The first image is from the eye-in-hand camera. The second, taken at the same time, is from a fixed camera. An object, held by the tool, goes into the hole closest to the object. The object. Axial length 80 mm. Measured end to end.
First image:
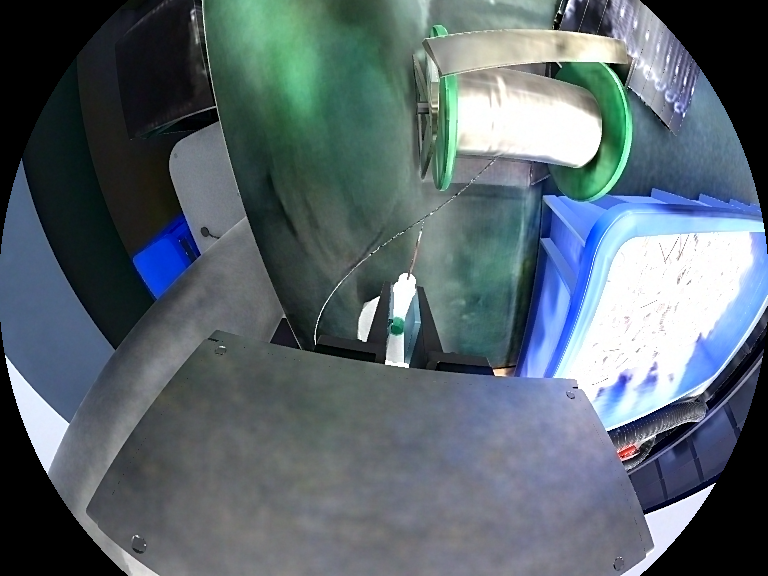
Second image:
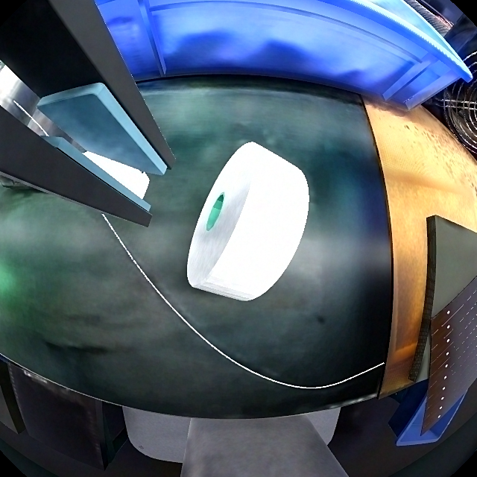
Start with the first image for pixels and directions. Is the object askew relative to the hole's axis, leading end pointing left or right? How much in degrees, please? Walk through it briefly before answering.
Leading end at [398, 310]
50 mm back along its center line: [412, 262]
If it were straight, that would be at [413, 263]
The difference has a component of 1.4 px left
At about 1.98 px/mm, that's 1.4 / 1.98 = 0.7 mm
Its rear end leans asin(0.7 / 50) = 1° that way, so its leading end points right
So: right, 1 deg
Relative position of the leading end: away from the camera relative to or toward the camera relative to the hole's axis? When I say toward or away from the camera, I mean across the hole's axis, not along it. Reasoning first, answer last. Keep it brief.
The first image: leading end at [398, 310], hole at [396, 326]
The second image: leading end at [144, 190], hole at [215, 211]
Let g be the gap along the axis, d the offset away from the first image's camera, and s the offset to the right in the first image
s ≈ -2.7 mm
In the first image it looks 10.3 mm out along the axis: 0.44 g + 0.9 d + 0.01 s = 10.3
In the second image it looks 25.8 mm out along the axis: 0.98 g + 0.22 d + 0.01 s = 25.8
Solving: g = 26.7 mm, d = -1.6 mm
So: toward
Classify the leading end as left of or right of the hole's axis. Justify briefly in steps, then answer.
Leading end at [398, 310], hole at [396, 326]
Gap along the axis ≈ 26.9 mm
Pushed straight in, it lands at [392, 326]
Its miss has a component of 3.6 px left
Scale that way ≈ 1.33 px/mm
Offset = 3.6 / 1.33 = 2.7 mm
So: left
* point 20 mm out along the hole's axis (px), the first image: [401, 314]
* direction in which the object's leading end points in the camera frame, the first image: [-0.10, 0.55, 0.83]
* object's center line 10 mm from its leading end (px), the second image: [119, 181]
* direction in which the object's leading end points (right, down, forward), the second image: [0.88, 0.33, 0.35]
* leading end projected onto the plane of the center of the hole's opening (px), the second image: [213, 218]
